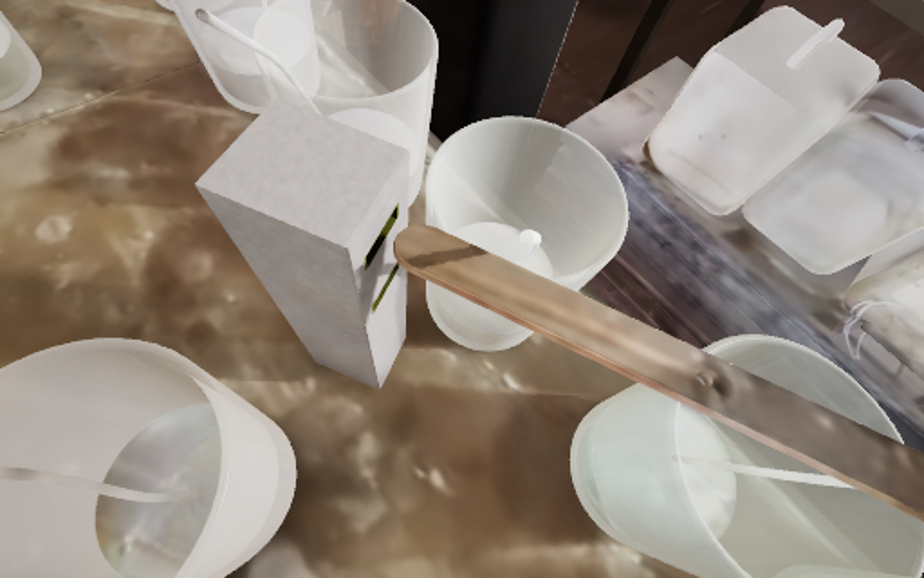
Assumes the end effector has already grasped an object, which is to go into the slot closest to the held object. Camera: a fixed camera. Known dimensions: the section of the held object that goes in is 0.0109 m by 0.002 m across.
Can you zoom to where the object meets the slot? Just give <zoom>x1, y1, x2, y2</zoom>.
<zoom>300, 90, 630, 420</zoom>
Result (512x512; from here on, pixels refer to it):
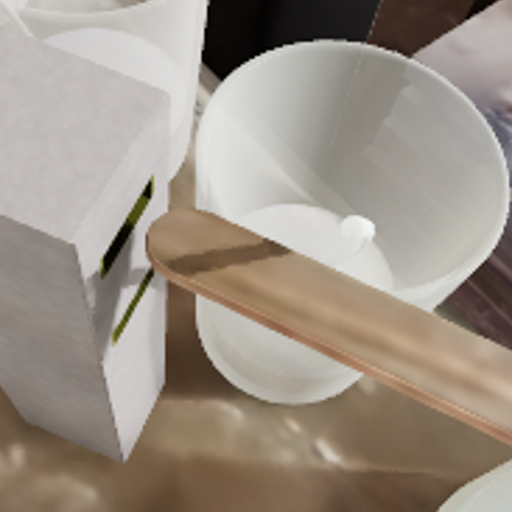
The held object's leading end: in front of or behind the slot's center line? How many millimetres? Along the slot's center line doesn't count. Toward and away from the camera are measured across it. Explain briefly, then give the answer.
Leading end at [151, 226], slot at [128, 226]
Gap along the axis ≈ 3.3 mm
Pushed straight in, it lands at [126, 216]
Its miss has a component of 5.4 px toward the viewer
Scale that way ≈ 2.32 px/mm
Offset = 5.4 / 2.32 = 2.3 mm
=> 2.3 mm in front
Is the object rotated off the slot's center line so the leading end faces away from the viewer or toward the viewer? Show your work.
Leading end at [151, 226]
30 mm back along its center line: [380, 335]
If it were straight, that would be at [383, 322]
The difference has a component of 3.6 px toward the viewer
At about 1.28 px/mm, that's 3.6 / 1.28 = 2.8 mm
Its back end leans asin(2.8 / 30) = 5° that way, so its leading end points away from the viewer
=> away
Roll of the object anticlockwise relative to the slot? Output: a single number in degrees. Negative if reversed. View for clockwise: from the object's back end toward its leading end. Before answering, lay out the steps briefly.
Across its leading end, its midline runs from [135, 246] to [167, 207]
Matched to the slot, that would run from [135, 249] to [167, 205]
So it's rolled about 8° clockwise
=> -8
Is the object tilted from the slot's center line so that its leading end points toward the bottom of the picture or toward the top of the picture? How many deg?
3° up
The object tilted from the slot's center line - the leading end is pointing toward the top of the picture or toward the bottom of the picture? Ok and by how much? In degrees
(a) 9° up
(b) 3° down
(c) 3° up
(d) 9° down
c
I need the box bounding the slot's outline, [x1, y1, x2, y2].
[102, 177, 151, 276]
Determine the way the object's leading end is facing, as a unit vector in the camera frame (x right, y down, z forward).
[-0.89, -0.43, 0.14]
